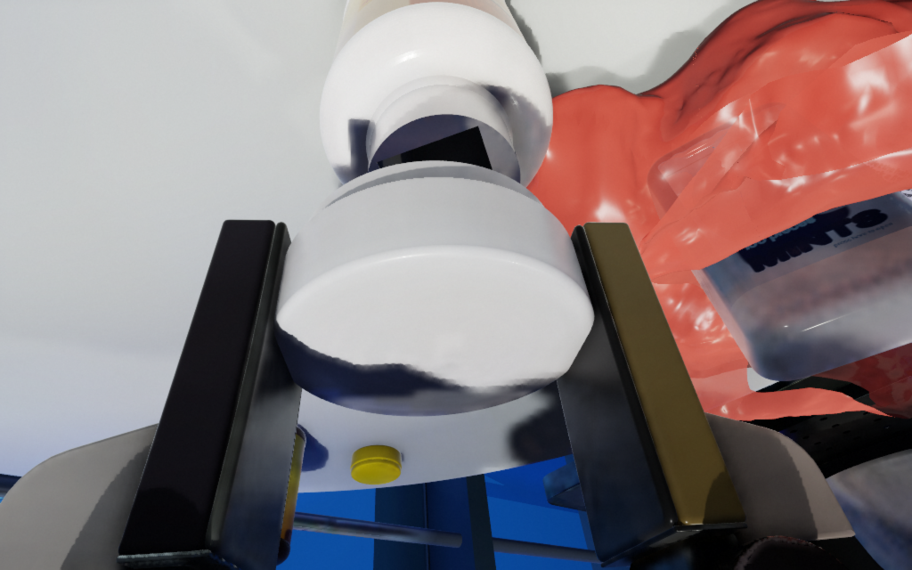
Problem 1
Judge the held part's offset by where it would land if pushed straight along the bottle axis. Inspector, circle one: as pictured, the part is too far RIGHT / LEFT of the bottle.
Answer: Left

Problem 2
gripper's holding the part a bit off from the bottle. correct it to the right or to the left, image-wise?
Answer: to the right

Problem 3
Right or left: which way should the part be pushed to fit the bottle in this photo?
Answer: It should be pushed to the right.

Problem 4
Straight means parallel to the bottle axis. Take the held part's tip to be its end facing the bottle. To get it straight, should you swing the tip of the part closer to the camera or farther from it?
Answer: farther

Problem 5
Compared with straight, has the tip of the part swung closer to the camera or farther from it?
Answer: closer

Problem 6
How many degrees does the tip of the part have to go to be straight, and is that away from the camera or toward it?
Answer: 7°, away from the camera

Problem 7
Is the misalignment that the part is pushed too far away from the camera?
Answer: No

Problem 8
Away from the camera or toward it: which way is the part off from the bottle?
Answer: toward

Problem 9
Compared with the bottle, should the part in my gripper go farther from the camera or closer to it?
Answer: It should go farther from the camera.
